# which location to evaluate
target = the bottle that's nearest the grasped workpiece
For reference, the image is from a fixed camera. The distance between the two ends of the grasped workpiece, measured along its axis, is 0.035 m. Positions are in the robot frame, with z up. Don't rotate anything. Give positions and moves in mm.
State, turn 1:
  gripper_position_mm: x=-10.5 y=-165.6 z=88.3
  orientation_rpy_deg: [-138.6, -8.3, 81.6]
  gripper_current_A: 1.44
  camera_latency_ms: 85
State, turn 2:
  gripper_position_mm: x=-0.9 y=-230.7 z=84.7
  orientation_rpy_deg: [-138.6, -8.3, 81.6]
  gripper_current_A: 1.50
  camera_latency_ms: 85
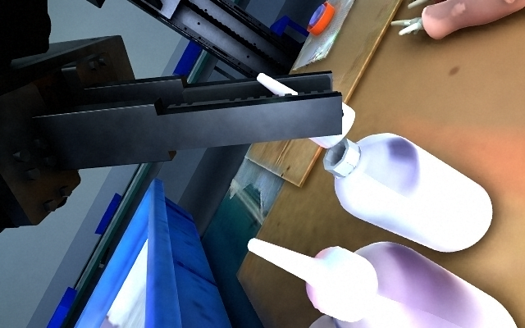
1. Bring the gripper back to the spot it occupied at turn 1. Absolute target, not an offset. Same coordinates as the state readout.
x=-10.5 y=-165.6 z=88.3
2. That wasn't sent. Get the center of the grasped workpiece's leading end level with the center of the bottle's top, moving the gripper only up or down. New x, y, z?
x=-0.9 y=-230.7 z=84.5
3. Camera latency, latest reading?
85 ms
